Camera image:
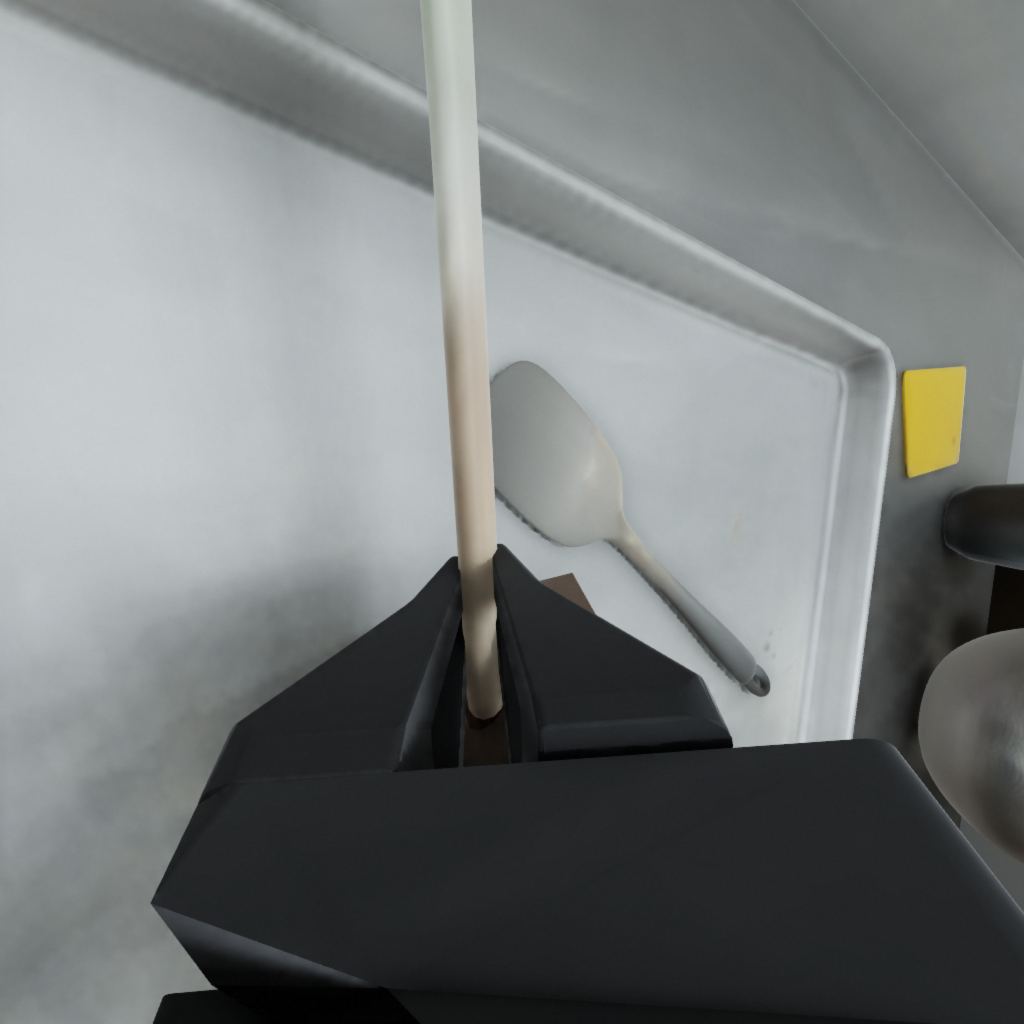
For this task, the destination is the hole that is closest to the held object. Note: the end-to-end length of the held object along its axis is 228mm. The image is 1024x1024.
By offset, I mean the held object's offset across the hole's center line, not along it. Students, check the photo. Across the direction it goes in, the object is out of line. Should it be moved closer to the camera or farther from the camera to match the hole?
Farther

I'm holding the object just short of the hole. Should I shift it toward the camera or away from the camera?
I should shift it away from the camera.

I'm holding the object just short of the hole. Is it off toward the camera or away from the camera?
It's off toward the camera.

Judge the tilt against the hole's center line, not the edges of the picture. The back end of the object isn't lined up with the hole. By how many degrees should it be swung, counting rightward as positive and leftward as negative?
-11°
